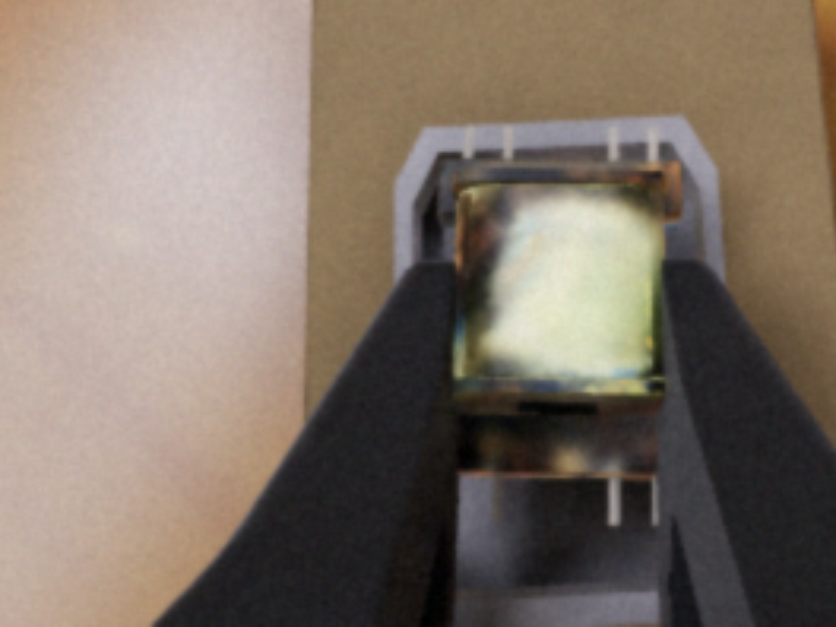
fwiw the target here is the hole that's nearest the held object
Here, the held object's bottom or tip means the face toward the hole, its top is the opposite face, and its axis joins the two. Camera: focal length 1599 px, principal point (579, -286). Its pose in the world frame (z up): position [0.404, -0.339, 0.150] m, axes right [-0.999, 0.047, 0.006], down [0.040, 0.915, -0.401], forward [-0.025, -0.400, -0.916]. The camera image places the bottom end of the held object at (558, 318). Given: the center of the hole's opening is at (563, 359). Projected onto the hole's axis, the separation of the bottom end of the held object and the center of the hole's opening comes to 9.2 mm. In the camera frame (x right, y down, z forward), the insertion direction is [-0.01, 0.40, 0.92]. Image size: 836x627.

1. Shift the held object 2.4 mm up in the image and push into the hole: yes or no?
No. That move goes the wrong way. Swing the held object's top 7° down in the image, pivoting on its bottom. Roll it 3° counterclockwise, as seen from its top. Move the held object 2.4 mm down in the image. Then push it straight in.
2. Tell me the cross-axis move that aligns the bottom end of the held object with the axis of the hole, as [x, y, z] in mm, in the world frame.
[-0.2, 2.4, 0.0]
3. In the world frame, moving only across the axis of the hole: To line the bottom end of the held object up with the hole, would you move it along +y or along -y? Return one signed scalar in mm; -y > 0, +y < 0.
-2.4
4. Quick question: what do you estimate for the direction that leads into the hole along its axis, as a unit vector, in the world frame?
[0.00, 0.00, -1.00]
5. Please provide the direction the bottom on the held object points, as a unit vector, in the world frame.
[0.01, 0.12, -0.99]
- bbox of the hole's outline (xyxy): [412, 140, 730, 604]
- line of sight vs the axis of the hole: 2°
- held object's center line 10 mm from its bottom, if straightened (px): (557, 309)
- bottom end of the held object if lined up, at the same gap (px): (562, 355)
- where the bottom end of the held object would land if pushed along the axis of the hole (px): (559, 325)
